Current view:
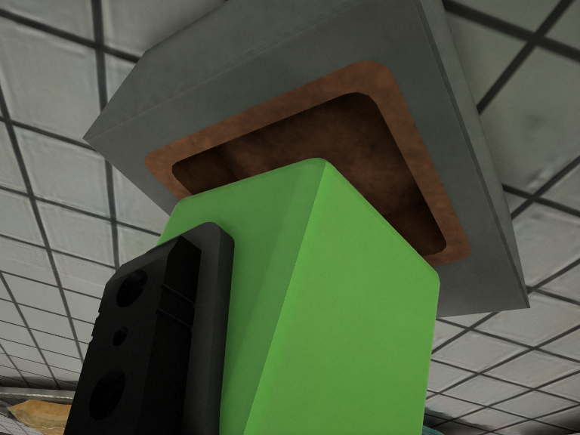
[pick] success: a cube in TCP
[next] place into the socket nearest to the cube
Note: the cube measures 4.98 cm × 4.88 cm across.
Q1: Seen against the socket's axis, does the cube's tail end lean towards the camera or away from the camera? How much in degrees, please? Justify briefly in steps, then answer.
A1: If it were straight, the cube would be seen about 53° from end-on
It's seen about 63° from end-on
Its tail end leans 63 - 53 = 10° away from the camera, so its leading end points towards the camera
Final answer: away, 10°
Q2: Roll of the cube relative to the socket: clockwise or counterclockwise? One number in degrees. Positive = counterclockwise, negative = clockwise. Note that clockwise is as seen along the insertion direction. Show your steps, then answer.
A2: Across its leading end, its midline runs from (239, 176) to (361, 277)
Matched to the socket, that would run from (249, 173) to (350, 277)
So it's rolled about 8° counterclockwise
Final answer: +8
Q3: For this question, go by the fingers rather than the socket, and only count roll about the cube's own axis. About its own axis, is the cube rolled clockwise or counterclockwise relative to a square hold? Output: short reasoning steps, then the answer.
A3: Across its leading end, its midline runs from (239, 176) to (361, 277)
Square in the fingers, that would run from (250, 173) to (350, 277)
So it's rolled about 8° counterclockwise
Final answer: counterclockwise
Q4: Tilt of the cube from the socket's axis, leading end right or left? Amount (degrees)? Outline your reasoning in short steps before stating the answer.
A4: Leading end at (307, 233)
30 mm back along its center line: (271, 353)
If it were straight, that would be at (287, 349)
The difference has a component of 15.6 px left
At about 4.82 px/mm, that's 15.6 / 4.82 = 3.2 mm
Its tail end leans asin(3.2 / 30) = 6° that way, so its leading end points right
Final answer: right, 6°
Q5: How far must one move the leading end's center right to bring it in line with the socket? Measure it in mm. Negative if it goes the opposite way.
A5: +0.1
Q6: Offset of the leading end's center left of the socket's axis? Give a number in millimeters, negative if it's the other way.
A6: +0.1
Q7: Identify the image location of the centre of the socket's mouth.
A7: (312, 210)
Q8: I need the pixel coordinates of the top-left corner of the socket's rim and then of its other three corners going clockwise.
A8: (164, 166), (366, 85), (451, 251), (280, 281)
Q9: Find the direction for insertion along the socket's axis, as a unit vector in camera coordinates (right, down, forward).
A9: [0.16, -0.76, 0.63]
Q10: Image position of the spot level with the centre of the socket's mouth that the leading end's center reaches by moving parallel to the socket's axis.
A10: (311, 209)
